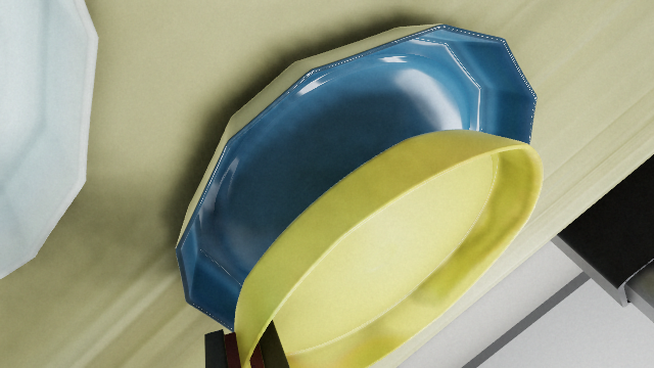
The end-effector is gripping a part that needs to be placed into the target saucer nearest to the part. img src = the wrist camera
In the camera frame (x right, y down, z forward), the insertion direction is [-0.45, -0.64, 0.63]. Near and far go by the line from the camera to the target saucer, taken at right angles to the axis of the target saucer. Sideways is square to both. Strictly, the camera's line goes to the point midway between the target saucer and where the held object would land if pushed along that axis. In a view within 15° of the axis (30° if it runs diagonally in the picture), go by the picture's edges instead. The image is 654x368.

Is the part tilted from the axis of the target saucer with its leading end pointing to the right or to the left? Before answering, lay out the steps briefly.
Leading end at [376, 253]
10 mm back along its center line: [394, 276]
If it were straight, that would be at [392, 277]
The difference has a component of 2.0 px to the right
At about 3.18 px/mm, that's 2.0 / 3.18 = 0.6 mm
Its back end leans asin(0.6 / 10) = 3° that way, so its leading end points to the left
So: Left
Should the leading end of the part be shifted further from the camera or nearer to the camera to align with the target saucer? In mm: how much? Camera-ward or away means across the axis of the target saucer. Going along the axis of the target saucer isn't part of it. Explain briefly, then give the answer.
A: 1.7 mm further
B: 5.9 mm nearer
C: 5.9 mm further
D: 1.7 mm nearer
Leading end at [376, 253], target saucer at [378, 217]
Gap along the axis ≈ 13.9 mm
Pushed straight in, it lands at [355, 224]
Its miss has a component of 8.8 px nearer to the camera
Scale that way ≈ 1.5 px/mm
Offset = 8.8 / 1.5 = 5.9 mm
So: C
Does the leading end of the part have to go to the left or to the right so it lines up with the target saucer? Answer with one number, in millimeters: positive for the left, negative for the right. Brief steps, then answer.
Leading end at [376, 253], target saucer at [378, 217]
Gap along the axis ≈ 13.9 mm
Pushed straight in, it lands at [355, 224]
Its miss has a component of 22.4 px to the left
Scale that way ≈ 2.82 px/mm
Offset = 22.4 / 2.82 = 7.9 mm
So: -7.9
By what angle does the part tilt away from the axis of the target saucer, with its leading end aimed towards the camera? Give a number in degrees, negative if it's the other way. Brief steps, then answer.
If it were straight, the part would be seen about 62° from end-on
It's seen about 67° from end-on
Its back end leans 67 - 62 = 5° further from the camera, so its leading end points nearer to the camera
So: 5
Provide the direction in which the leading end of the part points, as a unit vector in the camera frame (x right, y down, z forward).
[-0.52, -0.64, 0.57]
